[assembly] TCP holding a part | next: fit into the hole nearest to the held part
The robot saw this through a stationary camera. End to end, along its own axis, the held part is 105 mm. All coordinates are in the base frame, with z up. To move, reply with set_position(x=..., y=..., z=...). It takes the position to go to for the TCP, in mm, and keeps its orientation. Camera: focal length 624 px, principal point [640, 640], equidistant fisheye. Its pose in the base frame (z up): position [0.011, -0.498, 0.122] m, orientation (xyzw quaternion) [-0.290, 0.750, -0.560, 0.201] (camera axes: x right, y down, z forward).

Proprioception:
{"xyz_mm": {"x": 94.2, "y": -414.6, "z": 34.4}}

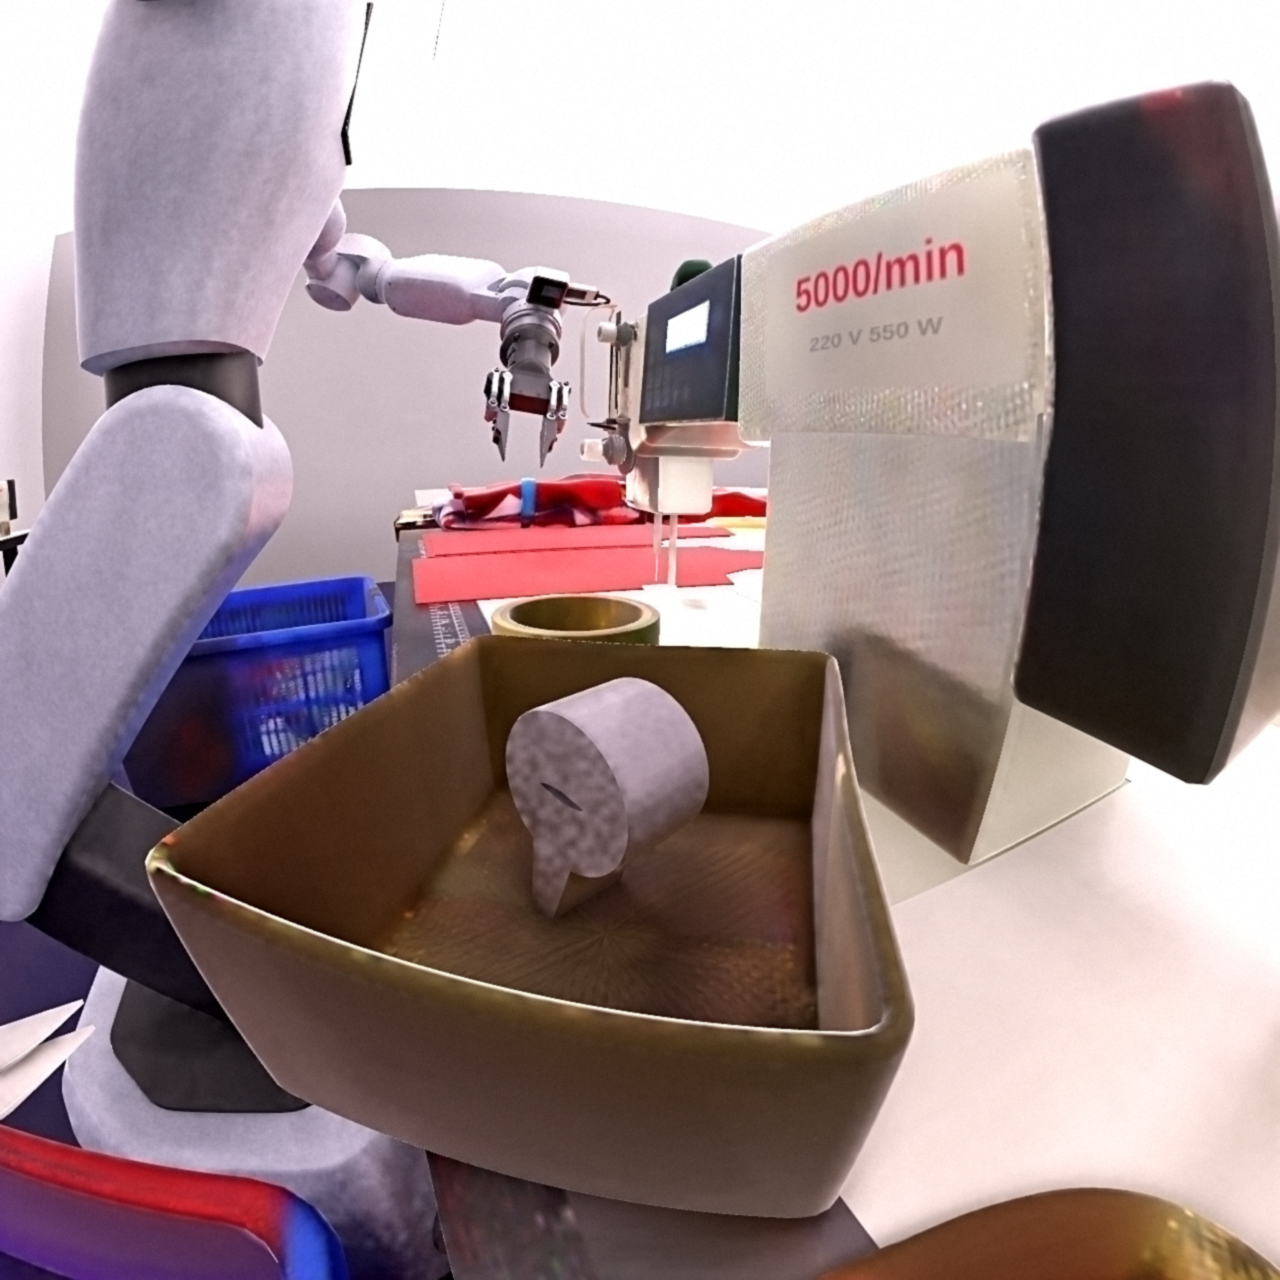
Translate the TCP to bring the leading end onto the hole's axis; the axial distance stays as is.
set_position(x=93.8, y=-414.6, z=37.9)

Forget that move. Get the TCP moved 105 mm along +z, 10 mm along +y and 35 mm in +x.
set_position(x=129.2, y=-404.6, z=139.4)
